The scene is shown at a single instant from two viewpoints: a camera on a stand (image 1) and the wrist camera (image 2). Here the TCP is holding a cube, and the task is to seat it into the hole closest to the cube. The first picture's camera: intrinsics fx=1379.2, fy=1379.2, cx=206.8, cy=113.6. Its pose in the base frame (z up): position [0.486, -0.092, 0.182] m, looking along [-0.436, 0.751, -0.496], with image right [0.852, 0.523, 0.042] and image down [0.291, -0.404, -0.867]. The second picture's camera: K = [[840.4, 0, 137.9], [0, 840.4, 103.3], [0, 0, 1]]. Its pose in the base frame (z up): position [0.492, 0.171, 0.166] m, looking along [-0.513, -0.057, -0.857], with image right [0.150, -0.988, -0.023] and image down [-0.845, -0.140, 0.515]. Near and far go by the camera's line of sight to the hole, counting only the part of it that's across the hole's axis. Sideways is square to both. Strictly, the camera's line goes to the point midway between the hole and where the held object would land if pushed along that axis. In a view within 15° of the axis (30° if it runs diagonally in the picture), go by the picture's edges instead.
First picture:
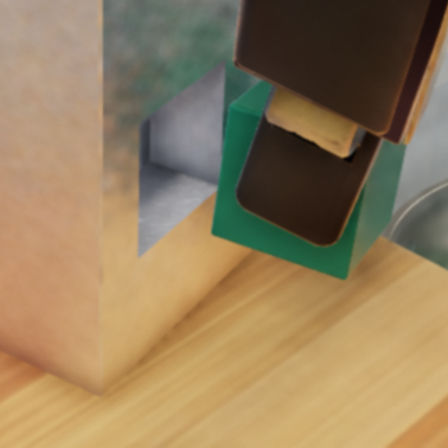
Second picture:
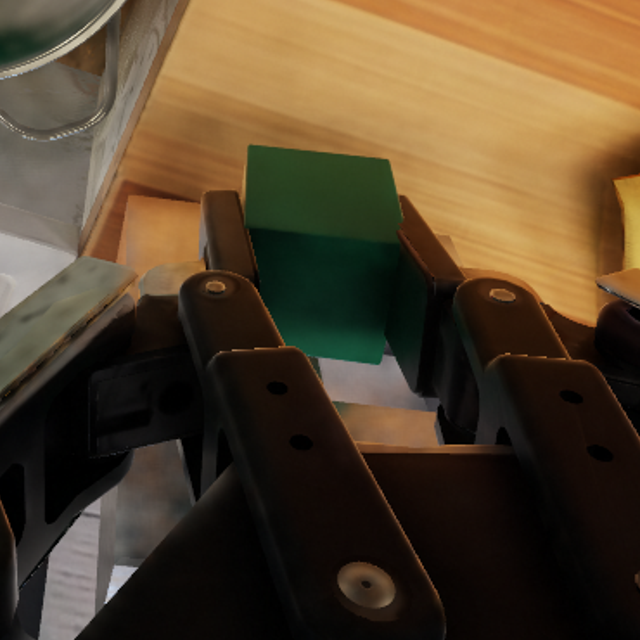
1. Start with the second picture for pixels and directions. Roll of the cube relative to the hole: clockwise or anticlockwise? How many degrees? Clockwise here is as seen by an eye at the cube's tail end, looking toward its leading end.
Clockwise, 7.2°
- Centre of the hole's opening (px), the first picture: (182, 157)
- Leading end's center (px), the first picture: (247, 145)
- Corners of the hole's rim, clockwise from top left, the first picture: (139, 123), (225, 58), (219, 187), (137, 259)
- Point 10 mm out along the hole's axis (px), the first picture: (226, 173)
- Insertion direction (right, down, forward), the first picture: [-0.85, -0.29, 0.44]
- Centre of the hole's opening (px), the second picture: (385, 348)
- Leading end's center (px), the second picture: (301, 305)
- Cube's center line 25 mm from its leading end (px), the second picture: (319, 207)
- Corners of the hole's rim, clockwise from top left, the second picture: (302, 287), (434, 304), (480, 417), (326, 400)
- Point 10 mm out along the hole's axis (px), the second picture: (400, 313)
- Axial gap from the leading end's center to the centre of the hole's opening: 4 mm
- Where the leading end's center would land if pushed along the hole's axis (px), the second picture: (296, 320)
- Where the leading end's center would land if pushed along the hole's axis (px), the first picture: (229, 138)
